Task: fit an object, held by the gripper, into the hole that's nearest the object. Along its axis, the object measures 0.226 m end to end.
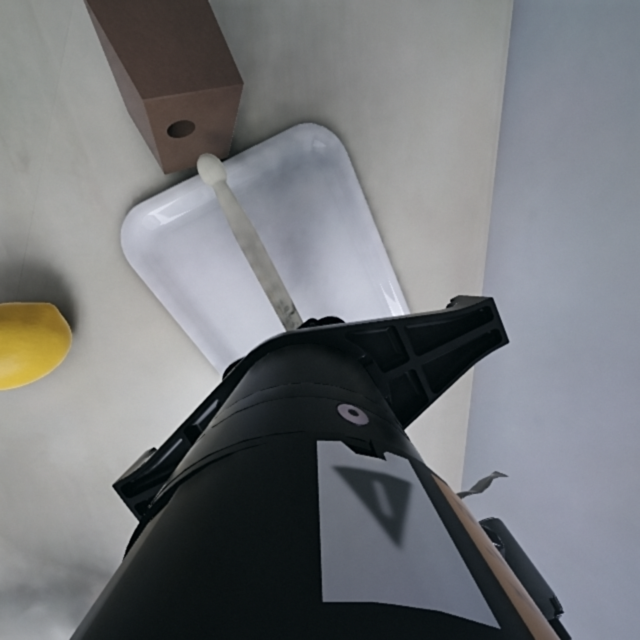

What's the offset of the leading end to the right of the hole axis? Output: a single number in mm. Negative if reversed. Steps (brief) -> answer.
Leading end at [203, 155], hole at [181, 129]
Gap along the axis ≈ 14.9 mm
Pushed straight in, it lands at [188, 126]
Its miss has a component of 7.8 px to the right
Scale that way ≈ 1.8 px/mm
Offset = 7.8 / 1.8 = 4.3 mm
Answer: 4.3
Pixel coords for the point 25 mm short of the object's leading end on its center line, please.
[226, 198]
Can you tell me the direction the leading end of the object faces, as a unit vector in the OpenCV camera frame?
[-0.42, -0.86, -0.27]
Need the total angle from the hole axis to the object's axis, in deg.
3
